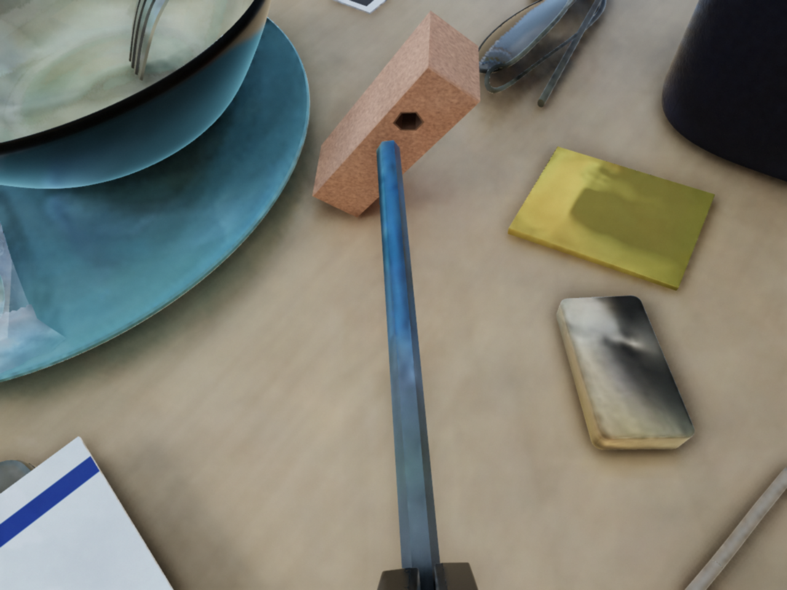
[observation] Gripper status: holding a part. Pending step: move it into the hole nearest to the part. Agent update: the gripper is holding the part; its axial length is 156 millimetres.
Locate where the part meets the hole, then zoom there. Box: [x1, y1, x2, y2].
[310, 20, 480, 190]
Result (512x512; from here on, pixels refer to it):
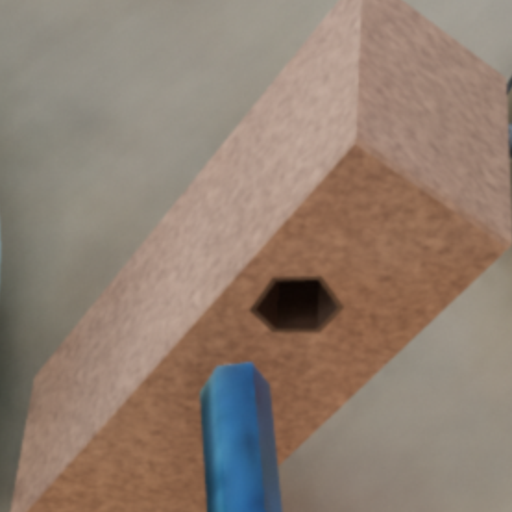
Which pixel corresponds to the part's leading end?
(234, 382)
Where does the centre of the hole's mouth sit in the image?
(297, 305)
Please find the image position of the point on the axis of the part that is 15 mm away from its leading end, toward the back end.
(242, 479)
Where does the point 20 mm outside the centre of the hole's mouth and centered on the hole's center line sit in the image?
(289, 427)
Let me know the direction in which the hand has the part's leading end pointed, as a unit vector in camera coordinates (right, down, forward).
[-0.06, -0.83, 0.56]
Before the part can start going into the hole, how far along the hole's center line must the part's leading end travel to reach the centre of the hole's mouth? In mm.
21 mm
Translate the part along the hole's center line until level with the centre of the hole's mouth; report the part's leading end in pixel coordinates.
(246, 254)
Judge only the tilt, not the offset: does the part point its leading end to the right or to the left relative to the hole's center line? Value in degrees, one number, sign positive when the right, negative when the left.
-7
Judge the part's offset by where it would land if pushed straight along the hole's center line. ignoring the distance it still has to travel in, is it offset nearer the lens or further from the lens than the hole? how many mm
nearer the lens, 7 mm
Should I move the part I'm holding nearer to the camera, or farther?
I should move it farther.
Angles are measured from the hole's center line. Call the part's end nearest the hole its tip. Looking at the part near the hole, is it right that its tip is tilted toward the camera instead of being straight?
No
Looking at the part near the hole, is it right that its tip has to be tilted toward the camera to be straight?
Yes
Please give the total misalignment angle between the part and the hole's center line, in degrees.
7°
